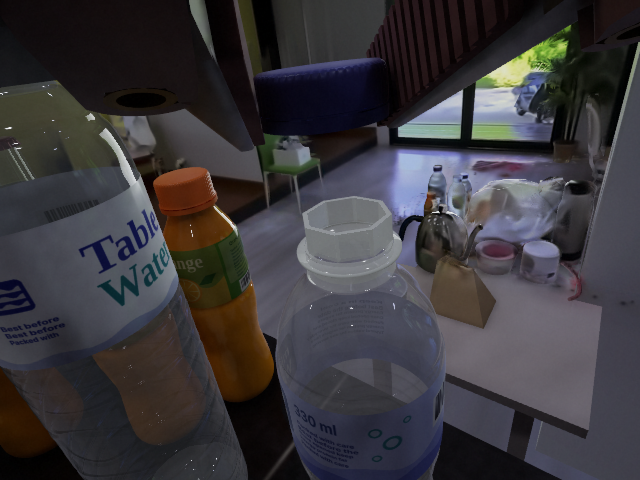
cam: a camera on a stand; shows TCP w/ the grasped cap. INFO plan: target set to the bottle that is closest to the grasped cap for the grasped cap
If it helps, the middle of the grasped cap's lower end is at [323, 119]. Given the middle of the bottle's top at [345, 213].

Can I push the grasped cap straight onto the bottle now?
Not yet. Move the grasped cap 3.1 mm right and 3.2 mm away from the camera. Then push it straight on.
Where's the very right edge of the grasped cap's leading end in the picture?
[388, 112]
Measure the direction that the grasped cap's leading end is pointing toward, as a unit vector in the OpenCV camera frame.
[0.12, 0.88, 0.46]
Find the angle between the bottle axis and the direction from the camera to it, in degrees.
65°
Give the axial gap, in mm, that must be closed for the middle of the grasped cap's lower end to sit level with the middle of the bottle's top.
26.9 mm
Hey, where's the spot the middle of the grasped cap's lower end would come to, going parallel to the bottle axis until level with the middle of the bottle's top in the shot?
[335, 219]
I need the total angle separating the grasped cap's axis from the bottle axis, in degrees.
1°
